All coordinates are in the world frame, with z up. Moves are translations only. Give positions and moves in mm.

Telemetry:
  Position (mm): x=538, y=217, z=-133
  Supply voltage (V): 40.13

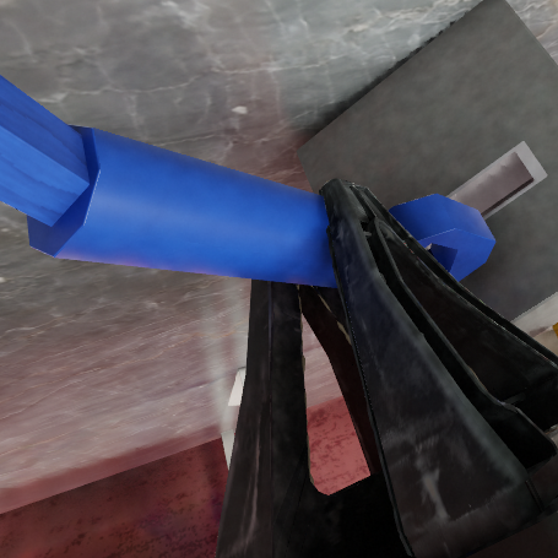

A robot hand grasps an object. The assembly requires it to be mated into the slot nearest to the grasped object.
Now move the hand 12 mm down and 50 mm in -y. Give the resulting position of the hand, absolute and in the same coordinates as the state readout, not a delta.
x=538, y=167, z=-145

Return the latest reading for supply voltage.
40.13 V
